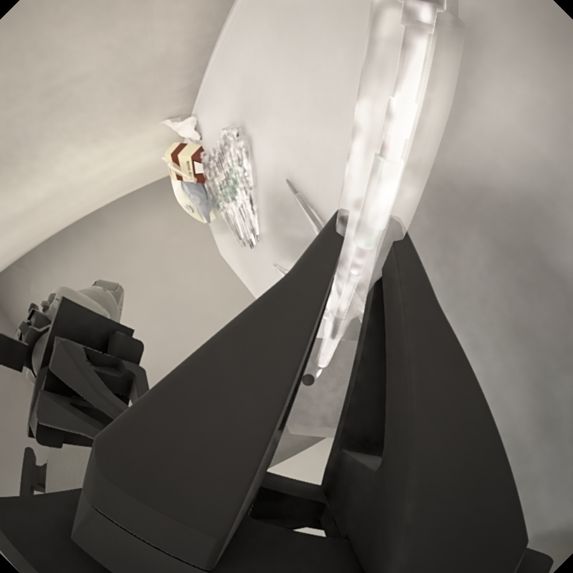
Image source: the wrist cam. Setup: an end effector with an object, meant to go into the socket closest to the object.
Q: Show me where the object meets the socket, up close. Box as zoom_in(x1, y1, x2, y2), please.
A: zoom_in(270, 330, 370, 430)
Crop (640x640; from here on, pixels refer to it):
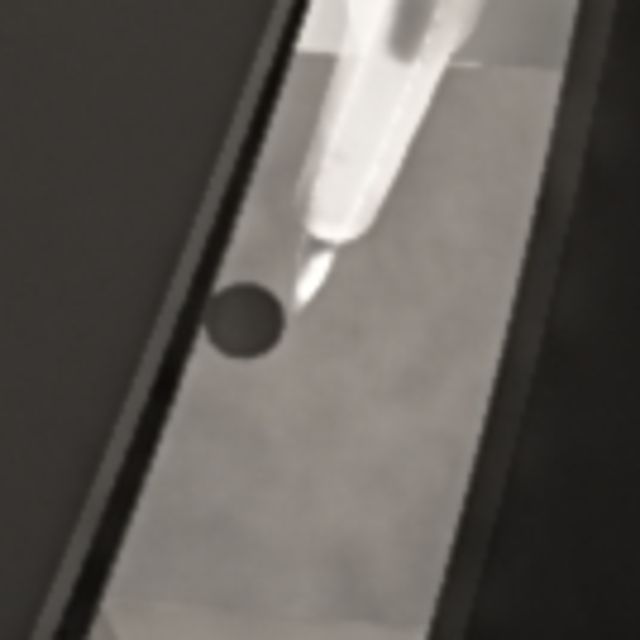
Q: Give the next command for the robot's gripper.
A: Tilt the object's tail end 5 degrees left and 4 degrees towards the camera, pivoting on its leading end. Move the object 4.4 mm left and 1.4 mm away from the camera. Then slide it straight in.
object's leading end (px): [301, 288]
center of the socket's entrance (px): [244, 320]
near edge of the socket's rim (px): [239, 359]
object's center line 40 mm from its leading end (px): [396, 44]
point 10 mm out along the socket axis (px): [246, 286]
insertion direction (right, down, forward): [0.05, 0.60, 0.80]
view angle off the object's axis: 23 degrees
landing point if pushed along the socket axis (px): [293, 341]
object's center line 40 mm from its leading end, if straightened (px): [333, 80]
